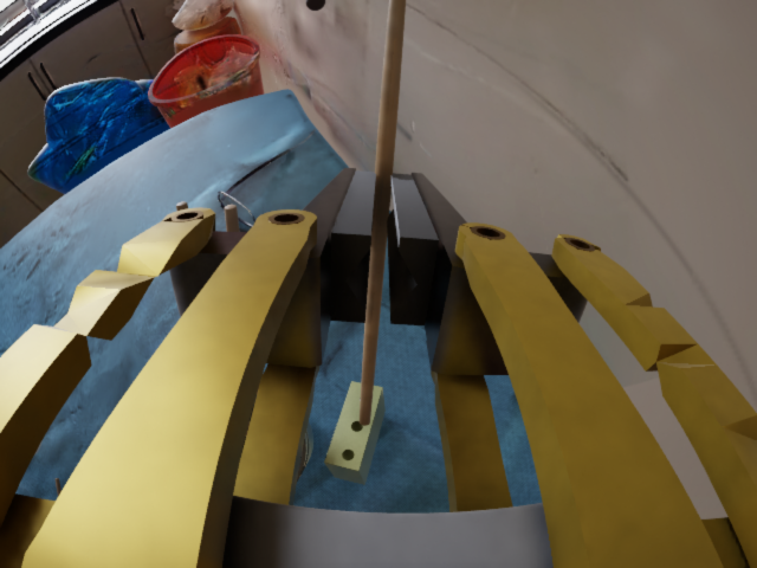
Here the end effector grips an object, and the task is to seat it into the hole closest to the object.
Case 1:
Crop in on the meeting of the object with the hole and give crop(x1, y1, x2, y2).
crop(290, 360, 410, 480)
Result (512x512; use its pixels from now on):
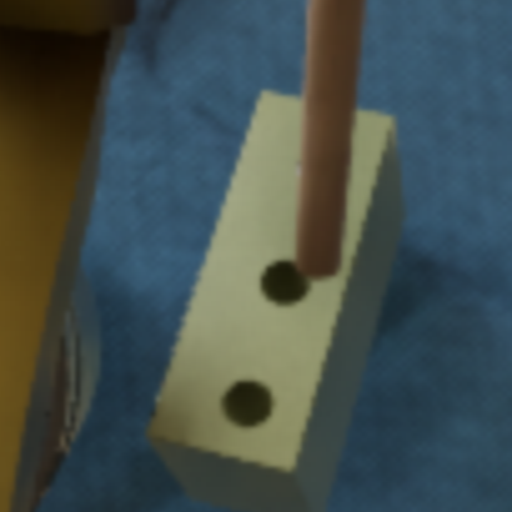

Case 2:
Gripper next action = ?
Swing the object's tail end 10.3° left and 9.5° towards the camera, pivoting on its leading end. Shift the object 5.4 mm left and 2.0 mm away from the camera. Then guide it straight in.

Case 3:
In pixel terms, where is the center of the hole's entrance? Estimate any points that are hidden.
(285, 282)

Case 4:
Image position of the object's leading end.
(317, 262)

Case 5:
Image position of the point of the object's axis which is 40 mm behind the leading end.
(331, 81)

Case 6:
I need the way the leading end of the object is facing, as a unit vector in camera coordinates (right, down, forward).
[-0.07, 0.84, 0.53]

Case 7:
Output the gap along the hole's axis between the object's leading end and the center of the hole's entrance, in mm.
8.7 mm

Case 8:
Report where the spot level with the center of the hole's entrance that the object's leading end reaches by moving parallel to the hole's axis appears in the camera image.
(323, 285)
